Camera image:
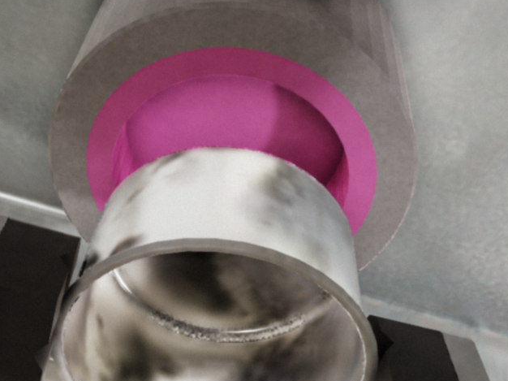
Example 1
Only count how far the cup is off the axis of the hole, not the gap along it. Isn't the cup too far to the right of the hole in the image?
Yes
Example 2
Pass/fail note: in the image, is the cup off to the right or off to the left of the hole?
Off to the right
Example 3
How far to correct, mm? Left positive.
1 mm
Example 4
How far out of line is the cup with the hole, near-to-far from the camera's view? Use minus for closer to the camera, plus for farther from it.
-3 mm
